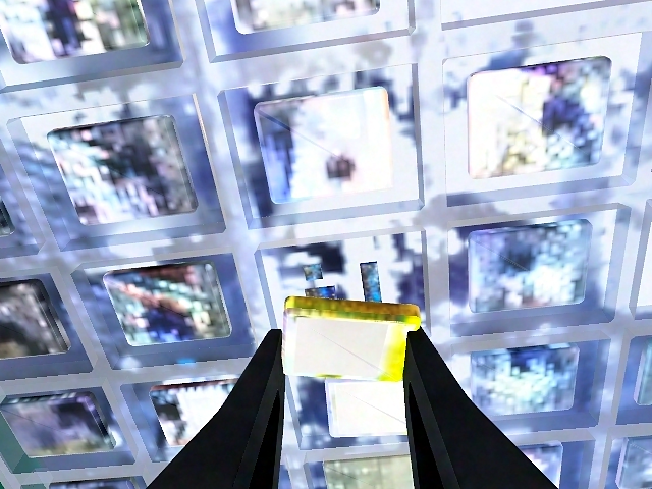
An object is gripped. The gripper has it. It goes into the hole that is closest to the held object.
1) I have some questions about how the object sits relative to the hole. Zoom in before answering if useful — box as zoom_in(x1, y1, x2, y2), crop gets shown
zoom_in(210, 130, 560, 480)
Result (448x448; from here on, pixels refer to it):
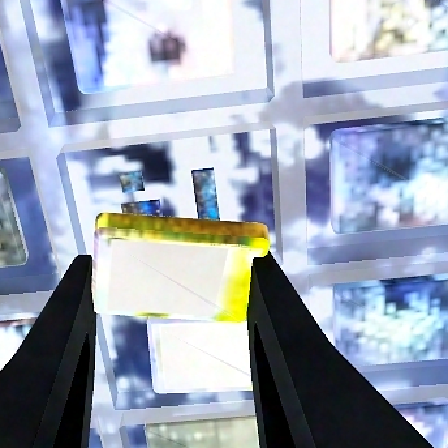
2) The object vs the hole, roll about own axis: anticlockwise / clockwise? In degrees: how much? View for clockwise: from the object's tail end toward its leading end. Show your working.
Across its leading end, its midline runs from (94, 254) to (255, 265)
Matched to the hole, that would run from (95, 265) to (257, 253)
So it's rolled about 13° clockwise
Answer: 13 degrees clockwise
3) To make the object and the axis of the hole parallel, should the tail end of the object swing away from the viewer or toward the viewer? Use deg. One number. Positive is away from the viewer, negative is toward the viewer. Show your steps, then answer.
If it were straight, the object would be seen about 38° from end-on
It's seen about 51° from end-on
Its tail end leans 51 - 38 = 13° away from the viewer, so its leading end points toward the viewer
Answer: -13
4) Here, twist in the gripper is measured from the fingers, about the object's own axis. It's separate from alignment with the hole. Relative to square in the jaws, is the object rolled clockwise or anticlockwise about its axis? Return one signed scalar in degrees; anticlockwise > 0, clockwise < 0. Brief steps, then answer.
Across its leading end, its midline runs from (94, 254) to (255, 265)
Square in the fingers, that would run from (94, 260) to (257, 258)
So it's rolled about 7° clockwise
Answer: -7
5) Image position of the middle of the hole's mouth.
(174, 213)
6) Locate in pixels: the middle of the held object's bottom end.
(175, 259)
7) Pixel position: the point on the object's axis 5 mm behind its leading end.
(175, 279)
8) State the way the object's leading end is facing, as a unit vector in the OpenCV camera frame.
[0.02, -0.66, 0.75]
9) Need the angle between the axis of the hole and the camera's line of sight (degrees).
34
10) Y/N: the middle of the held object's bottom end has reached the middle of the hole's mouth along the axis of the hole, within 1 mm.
no
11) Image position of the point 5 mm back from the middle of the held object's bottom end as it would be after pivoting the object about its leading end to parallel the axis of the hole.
(175, 275)
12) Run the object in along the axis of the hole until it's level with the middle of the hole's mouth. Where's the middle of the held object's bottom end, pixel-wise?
(174, 212)
